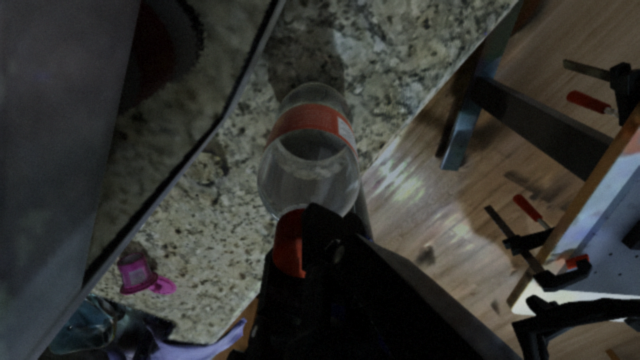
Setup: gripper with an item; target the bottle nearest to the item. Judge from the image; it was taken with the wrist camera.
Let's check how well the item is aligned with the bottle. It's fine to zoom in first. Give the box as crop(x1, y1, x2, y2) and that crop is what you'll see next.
crop(240, 150, 370, 280)
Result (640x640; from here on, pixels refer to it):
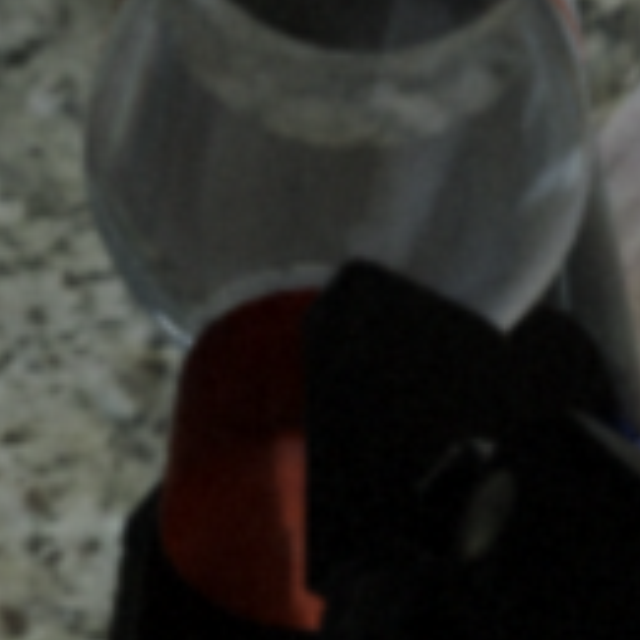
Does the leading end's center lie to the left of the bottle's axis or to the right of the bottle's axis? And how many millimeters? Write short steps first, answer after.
Leading end at (317, 396), bottle at (315, 396)
Gap along the axis ≈ 2.2 mm
Pushed straight on, it lands at (318, 382)
Its miss has a component of 2.3 px to the right
Scale that way ≈ 9.2 px/mm
Offset = 2.3 / 9.2 = 0.2 mm
Answer: right, 0.2 mm
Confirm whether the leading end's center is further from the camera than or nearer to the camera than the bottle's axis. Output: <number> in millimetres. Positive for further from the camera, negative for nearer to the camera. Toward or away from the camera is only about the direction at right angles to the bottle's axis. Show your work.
Leading end at (317, 396), bottle at (315, 396)
Gap along the axis ≈ 2.2 mm
Pushed straight on, it lands at (318, 382)
Its miss has a component of 14.5 px nearer to the camera
Scale that way ≈ 6.97 px/mm
Offset = 14.5 / 6.97 = 2.1 mm
Answer: -2.1
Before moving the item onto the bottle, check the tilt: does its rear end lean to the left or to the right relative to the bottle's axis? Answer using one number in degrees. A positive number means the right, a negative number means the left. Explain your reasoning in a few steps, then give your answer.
Leading end at (317, 396)
10 mm back along its center line: (314, 464)
If it were straight, that would be at (311, 462)
The difference has a component of 3.3 px to the right
At about 9.88 px/mm, that's 3.3 / 9.88 = 0.3 mm
Its rear end leans asin(0.3 / 10) = 2° that way, so its leading end points to the left
Answer: 2
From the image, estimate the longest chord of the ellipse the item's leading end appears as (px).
280 px
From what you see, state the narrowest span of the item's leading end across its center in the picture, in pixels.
206 px
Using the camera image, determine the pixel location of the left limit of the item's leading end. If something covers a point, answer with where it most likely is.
(176, 386)
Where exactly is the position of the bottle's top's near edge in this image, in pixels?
(326, 276)
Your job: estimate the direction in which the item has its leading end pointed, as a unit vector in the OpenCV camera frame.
[-0.01, -0.55, 0.84]
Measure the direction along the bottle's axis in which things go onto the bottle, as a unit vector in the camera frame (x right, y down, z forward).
[0.02, -0.53, 0.85]
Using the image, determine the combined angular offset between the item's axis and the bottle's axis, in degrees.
2°
